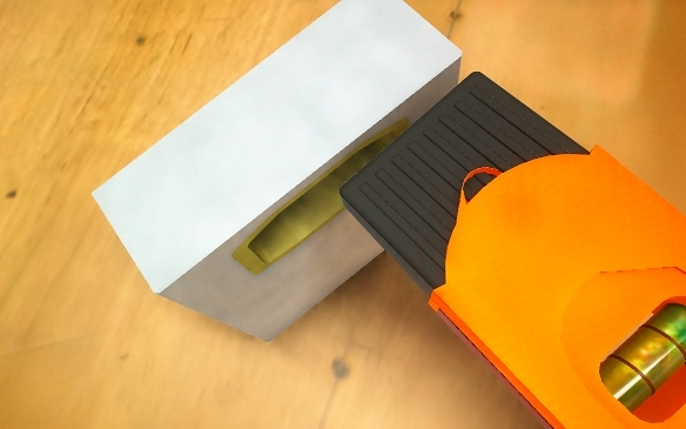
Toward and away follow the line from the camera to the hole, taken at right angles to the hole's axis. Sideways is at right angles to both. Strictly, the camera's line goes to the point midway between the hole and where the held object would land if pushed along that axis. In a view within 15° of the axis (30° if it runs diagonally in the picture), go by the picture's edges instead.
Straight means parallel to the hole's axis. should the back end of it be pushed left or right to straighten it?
left
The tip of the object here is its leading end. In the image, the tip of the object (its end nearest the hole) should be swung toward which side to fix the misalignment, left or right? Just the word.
right
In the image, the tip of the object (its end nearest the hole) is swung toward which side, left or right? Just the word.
left
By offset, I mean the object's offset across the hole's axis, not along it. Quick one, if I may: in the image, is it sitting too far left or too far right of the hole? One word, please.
right
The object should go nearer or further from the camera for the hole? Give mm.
Further, 9.7 mm.
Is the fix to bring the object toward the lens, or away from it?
Away from the lens, 9.7 mm.
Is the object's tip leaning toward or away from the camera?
It's leaning toward the camera.
